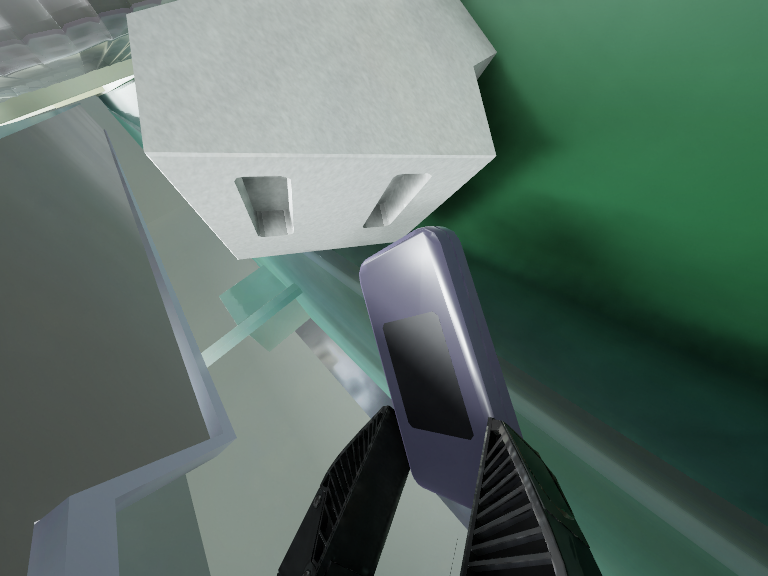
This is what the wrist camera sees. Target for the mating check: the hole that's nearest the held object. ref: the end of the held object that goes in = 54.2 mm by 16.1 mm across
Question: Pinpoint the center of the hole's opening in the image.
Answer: (391, 205)

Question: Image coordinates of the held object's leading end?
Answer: (398, 244)

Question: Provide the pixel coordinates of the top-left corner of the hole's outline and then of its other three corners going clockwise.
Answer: (395, 174), (434, 173), (388, 225), (361, 228)

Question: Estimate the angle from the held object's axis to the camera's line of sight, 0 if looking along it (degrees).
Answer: 75.6°

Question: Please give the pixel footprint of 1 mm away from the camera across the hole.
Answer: 0.8

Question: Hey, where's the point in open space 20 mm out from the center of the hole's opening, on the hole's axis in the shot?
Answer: (399, 246)

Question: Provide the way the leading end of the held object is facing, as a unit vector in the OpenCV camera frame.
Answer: [-0.27, -0.96, 0.11]

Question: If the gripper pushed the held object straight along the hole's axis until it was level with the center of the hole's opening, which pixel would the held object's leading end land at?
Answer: (389, 203)

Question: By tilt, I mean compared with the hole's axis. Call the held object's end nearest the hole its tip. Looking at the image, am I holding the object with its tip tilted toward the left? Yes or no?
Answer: Yes

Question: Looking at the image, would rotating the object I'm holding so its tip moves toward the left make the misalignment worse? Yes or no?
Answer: Yes

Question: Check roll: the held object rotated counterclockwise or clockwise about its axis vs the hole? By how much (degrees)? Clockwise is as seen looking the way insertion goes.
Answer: Clockwise, 21.4°

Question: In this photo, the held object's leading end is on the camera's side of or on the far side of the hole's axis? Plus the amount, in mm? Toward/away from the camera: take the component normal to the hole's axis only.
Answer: Camera's side, 3.8 mm

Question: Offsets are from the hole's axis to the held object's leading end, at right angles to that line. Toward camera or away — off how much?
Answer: 3.8 mm toward the camera.
